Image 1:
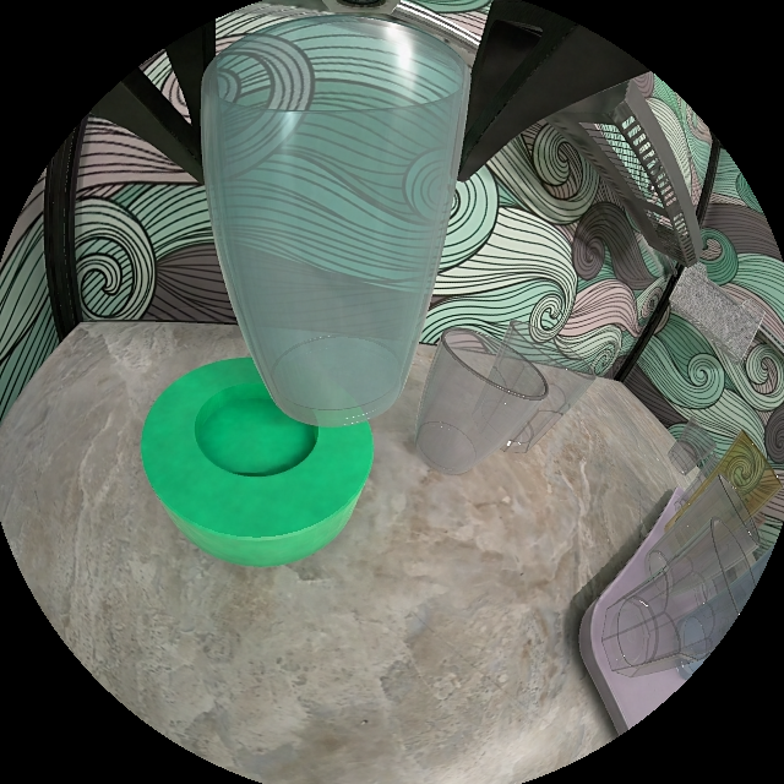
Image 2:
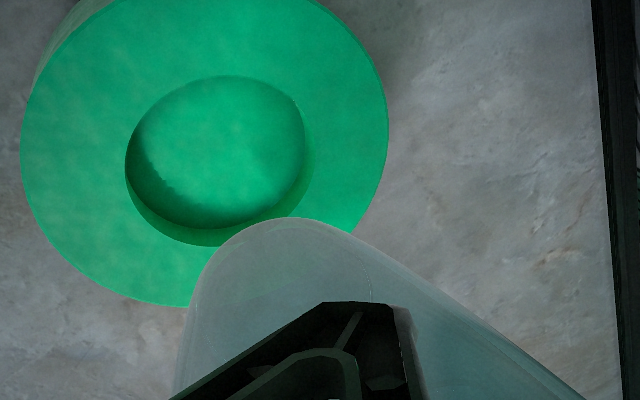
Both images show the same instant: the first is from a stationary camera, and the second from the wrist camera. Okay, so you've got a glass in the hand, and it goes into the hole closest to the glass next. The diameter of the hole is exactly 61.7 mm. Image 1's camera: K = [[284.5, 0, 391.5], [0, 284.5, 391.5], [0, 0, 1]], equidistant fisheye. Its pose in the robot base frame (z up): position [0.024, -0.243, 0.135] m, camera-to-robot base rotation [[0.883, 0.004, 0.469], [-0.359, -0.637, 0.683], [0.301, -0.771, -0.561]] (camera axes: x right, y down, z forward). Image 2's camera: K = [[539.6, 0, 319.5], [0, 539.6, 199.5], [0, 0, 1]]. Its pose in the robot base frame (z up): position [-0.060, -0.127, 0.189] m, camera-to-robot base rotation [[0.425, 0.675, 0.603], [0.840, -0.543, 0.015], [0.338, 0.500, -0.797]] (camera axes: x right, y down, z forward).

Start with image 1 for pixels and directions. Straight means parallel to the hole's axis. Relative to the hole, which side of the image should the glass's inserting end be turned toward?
Left
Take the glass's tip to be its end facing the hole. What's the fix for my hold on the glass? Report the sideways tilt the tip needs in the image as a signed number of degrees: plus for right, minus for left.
-15°
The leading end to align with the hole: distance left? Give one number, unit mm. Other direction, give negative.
34
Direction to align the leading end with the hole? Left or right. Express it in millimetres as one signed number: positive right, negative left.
-34
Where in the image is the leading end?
(337,380)
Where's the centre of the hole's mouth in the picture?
(256,423)
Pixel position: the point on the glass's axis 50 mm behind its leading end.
(331,261)
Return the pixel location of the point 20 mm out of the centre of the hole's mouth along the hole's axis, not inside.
(256,390)
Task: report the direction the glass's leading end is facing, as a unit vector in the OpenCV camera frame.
[-0.06, 0.78, 0.63]
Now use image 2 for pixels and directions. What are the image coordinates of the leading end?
(284,299)
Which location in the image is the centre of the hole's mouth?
(225,168)
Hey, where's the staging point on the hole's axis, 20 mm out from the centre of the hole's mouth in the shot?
(239,198)
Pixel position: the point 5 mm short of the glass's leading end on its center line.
(287,307)
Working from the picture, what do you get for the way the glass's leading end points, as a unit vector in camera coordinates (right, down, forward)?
[-0.26, -0.29, 0.92]
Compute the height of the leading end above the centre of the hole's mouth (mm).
31 mm
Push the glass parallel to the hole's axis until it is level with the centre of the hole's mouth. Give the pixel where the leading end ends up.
(259,244)
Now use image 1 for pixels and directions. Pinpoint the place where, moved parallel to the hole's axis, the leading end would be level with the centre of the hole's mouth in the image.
(325,431)
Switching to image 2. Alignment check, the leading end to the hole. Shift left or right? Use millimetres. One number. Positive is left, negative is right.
0
